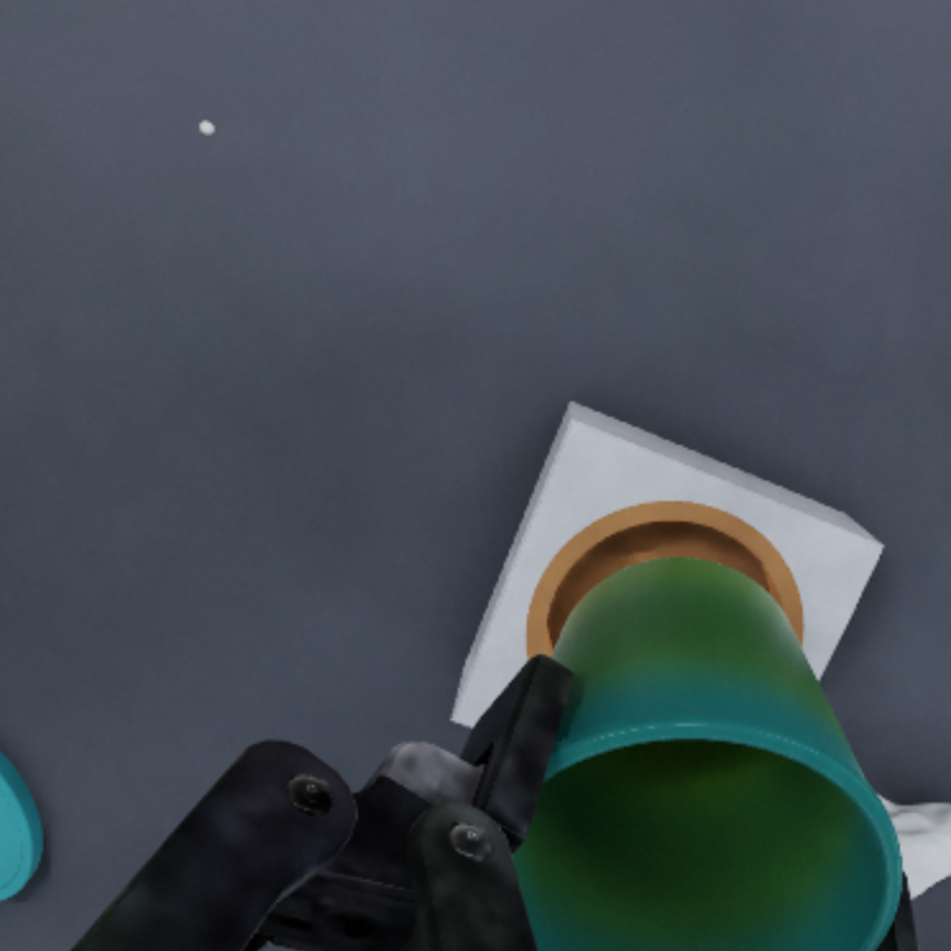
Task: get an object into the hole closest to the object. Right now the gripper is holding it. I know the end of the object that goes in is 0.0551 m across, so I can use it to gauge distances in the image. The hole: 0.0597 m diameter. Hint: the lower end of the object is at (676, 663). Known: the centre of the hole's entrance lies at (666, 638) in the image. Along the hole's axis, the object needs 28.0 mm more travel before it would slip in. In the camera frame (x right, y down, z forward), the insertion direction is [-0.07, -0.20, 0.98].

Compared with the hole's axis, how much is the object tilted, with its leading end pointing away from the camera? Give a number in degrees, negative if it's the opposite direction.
-5
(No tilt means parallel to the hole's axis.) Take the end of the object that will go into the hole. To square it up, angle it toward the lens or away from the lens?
Away from the lens
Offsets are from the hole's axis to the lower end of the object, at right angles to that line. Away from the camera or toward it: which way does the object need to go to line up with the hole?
away
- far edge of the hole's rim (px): (697, 740)
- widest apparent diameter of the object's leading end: 235 px
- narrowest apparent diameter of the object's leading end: 205 px
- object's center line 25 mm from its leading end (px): (678, 724)
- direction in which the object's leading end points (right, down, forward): [0.02, -0.31, 0.95]
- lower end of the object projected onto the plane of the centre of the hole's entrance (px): (663, 620)
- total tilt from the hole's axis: 9°
